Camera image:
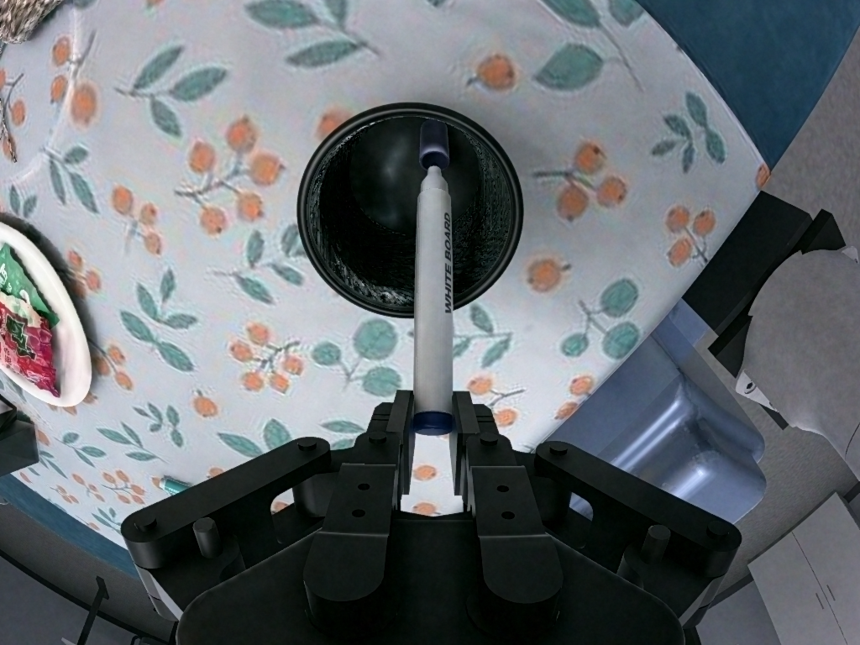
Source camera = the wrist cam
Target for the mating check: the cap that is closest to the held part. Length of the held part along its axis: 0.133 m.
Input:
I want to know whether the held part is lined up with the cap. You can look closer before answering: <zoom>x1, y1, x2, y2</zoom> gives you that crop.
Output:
<zoom>390, 100, 490, 200</zoom>
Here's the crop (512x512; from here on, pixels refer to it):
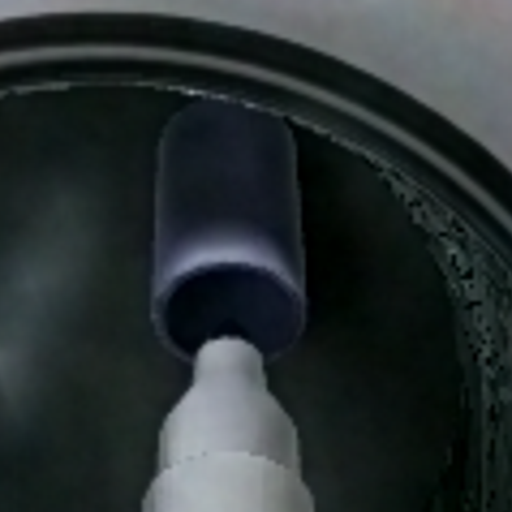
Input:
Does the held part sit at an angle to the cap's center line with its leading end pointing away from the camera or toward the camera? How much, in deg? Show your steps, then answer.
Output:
If it were straight, the held part would be seen about 41° from end-on
It's seen about 41° from end-on
Its back end leans 41 - 41 = 0°
Final answer: 0°
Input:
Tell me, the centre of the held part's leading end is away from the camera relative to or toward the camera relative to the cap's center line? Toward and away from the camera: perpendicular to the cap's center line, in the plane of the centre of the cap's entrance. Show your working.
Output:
Leading end at [228, 322], cap at [229, 317]
Gap along the axis ≈ 9.1 mm
Pushed straight in, it lands at [227, 264]
Its miss has a component of 53.0 px toward the camera
Scale that way ≈ 7.29 px/mm
Offset = 53.0 / 7.29 = 7.3 mm
Final answer: Toward
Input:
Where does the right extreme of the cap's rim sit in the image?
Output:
[296, 316]
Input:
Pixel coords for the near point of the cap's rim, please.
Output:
[228, 267]
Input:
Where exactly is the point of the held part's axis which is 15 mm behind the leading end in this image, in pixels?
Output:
[228, 426]
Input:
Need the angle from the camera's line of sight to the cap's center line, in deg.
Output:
41
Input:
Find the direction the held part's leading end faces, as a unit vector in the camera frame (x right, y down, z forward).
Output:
[0.01, -0.89, 0.46]
